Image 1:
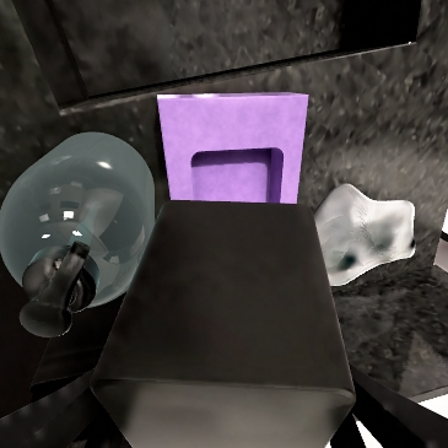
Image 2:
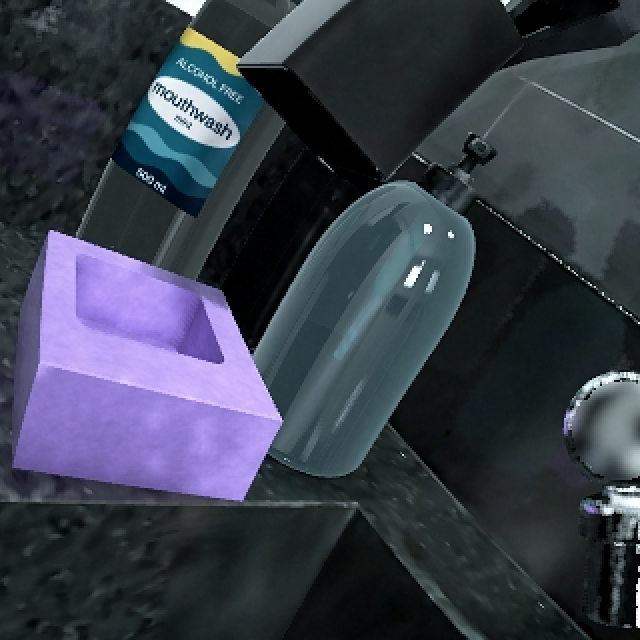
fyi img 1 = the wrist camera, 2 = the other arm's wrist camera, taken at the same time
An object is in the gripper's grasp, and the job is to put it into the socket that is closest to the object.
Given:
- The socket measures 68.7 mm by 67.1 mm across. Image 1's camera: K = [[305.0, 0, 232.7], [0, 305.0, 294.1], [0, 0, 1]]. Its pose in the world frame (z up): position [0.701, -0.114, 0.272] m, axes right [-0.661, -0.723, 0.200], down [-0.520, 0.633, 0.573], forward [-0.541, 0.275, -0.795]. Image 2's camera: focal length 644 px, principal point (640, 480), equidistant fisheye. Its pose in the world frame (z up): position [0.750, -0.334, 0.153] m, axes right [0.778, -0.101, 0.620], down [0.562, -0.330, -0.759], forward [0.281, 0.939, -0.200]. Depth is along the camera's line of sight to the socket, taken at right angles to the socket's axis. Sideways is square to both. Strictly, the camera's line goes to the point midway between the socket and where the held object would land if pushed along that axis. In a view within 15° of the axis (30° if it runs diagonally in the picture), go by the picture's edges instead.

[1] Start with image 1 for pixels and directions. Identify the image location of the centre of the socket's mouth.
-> (238, 196)
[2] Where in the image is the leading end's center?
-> (235, 260)
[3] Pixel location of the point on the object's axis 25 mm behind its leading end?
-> (233, 296)
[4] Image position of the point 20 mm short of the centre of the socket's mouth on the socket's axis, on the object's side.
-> (244, 205)
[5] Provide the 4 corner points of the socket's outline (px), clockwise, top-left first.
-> (189, 151), (284, 146), (277, 232), (197, 240)
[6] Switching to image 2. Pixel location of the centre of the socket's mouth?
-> (145, 306)
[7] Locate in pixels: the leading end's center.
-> (306, 120)
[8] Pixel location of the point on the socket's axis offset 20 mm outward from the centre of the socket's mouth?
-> (165, 264)
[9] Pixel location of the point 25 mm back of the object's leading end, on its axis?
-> (349, 77)
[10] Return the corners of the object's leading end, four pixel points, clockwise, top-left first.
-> (231, 64), (286, 64), (391, 185), (322, 162)
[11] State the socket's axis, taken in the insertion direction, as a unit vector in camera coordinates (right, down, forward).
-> [-0.62, 0.76, 0.20]
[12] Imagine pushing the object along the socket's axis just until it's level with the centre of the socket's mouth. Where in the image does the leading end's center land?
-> (190, 320)
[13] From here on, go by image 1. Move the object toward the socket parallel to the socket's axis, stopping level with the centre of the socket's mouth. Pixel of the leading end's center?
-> (209, 198)
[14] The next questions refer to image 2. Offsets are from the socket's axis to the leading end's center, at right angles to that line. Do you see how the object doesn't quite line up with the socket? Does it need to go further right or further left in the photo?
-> It needs to go further left.
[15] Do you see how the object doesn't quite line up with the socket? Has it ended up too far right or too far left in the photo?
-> It's ended up too far right.
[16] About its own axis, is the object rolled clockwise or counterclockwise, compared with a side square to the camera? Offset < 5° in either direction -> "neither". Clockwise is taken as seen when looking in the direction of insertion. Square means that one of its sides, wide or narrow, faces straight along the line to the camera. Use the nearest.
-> Counterclockwise
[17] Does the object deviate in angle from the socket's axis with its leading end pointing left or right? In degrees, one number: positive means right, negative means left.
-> -10
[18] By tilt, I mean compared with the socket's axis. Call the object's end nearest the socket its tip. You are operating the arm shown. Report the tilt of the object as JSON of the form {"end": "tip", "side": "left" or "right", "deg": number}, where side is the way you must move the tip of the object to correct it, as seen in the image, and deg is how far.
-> {"end": "tip", "side": "right", "deg": 10}
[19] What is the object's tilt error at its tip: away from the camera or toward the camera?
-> The tip is off by 15° toward the camera.
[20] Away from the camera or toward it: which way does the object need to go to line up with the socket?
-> toward
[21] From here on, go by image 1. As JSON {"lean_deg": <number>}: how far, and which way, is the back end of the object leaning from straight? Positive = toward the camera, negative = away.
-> {"lean_deg": -3}
